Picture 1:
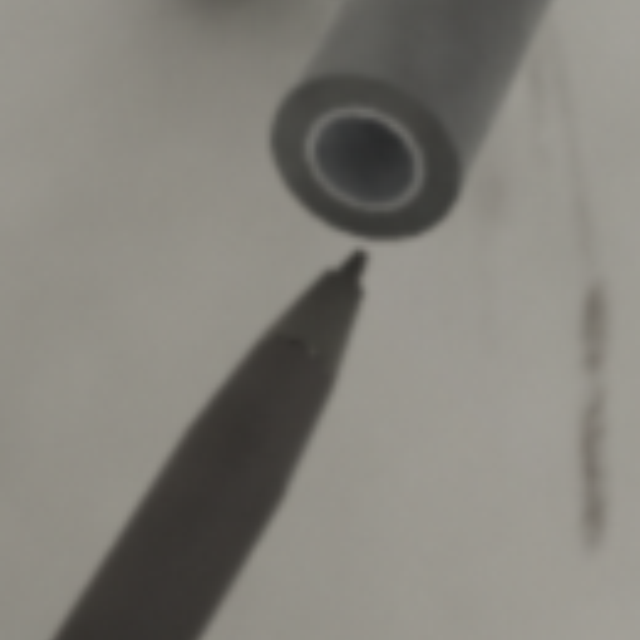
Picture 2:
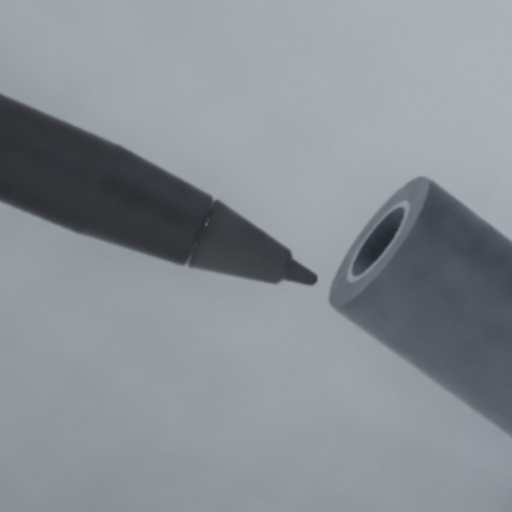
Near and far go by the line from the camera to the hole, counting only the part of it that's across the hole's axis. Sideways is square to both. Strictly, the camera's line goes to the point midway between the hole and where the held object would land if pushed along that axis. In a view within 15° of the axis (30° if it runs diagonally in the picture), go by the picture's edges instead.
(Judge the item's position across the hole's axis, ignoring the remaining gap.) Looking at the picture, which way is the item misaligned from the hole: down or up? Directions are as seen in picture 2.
Down
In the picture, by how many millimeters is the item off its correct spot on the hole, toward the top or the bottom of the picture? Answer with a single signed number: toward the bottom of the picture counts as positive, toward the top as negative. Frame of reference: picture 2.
+6.5 mm
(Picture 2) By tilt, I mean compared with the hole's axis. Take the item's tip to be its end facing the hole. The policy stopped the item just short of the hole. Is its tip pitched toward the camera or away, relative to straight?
Its tip is pitched toward the camera.
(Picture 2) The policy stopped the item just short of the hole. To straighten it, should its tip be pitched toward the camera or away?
Its tip should be pitched away from the camera.
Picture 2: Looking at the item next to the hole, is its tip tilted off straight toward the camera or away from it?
Its tip is tilted off toward the camera.
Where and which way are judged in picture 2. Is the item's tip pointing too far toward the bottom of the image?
No
